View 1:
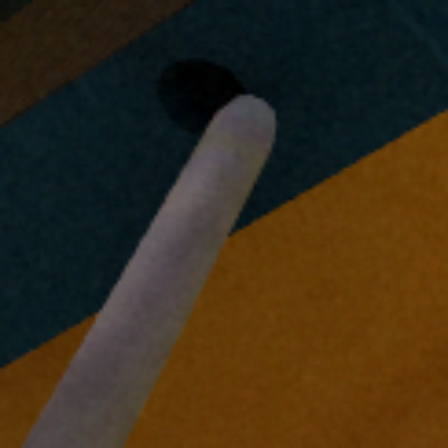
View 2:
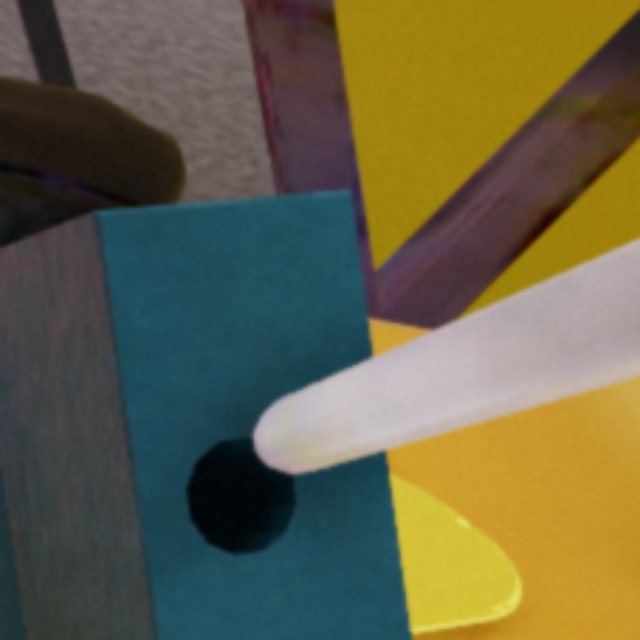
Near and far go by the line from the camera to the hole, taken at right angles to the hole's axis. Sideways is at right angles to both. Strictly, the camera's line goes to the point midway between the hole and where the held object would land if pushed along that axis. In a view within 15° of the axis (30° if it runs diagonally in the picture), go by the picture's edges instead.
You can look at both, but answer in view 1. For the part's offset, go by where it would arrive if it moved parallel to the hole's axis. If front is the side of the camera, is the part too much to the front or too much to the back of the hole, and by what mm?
Too much to the front, 1.8 mm.
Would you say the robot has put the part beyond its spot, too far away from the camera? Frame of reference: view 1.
No
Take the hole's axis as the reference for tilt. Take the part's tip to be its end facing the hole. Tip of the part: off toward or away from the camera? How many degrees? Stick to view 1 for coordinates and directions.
Away, 5°
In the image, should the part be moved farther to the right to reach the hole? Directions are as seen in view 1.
No
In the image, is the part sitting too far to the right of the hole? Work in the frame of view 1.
Yes
